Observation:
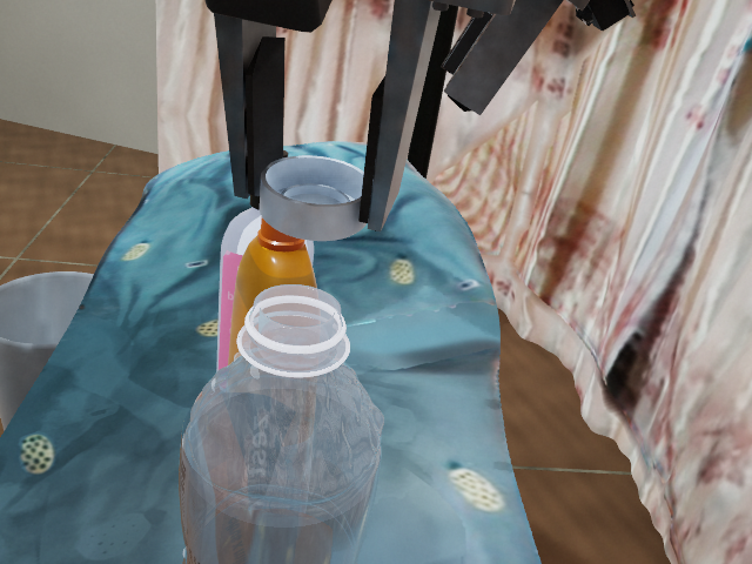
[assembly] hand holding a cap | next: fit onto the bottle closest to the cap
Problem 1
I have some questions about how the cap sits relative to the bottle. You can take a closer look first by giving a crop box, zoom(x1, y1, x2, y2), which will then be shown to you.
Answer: zoom(160, 130, 430, 400)
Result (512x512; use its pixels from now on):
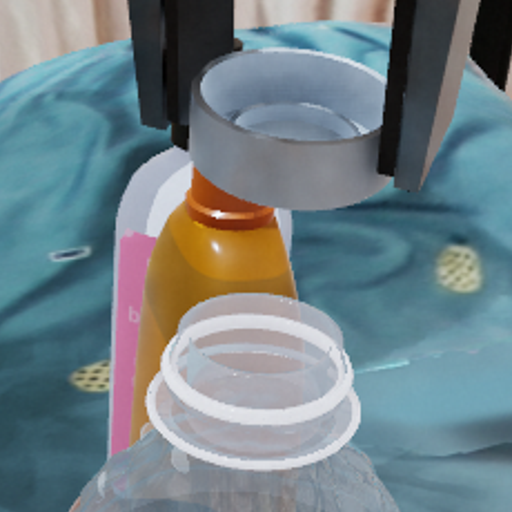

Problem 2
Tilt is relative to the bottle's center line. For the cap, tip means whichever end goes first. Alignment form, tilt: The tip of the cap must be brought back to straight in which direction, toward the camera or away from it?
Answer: The tip must be brought back 6° toward the camera.

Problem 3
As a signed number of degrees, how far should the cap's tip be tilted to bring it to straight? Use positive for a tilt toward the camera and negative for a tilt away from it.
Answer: +6°

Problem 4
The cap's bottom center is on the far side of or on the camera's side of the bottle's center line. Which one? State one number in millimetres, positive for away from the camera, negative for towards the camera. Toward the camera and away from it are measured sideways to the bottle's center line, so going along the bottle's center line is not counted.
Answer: -3

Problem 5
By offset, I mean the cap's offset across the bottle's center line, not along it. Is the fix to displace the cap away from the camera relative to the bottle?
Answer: Yes

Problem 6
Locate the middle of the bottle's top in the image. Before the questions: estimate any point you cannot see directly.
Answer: [261, 334]

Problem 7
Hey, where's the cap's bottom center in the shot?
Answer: [292, 159]

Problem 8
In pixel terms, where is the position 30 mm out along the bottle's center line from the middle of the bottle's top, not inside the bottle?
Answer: [275, 183]

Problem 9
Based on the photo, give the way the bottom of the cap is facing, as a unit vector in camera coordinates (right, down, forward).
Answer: [-0.13, 0.82, 0.56]

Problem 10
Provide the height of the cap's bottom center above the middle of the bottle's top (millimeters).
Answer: 36

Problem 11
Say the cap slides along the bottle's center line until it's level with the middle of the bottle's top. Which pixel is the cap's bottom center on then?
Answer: [273, 344]

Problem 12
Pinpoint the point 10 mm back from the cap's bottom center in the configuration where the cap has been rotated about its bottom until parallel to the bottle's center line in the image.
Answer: [298, 102]
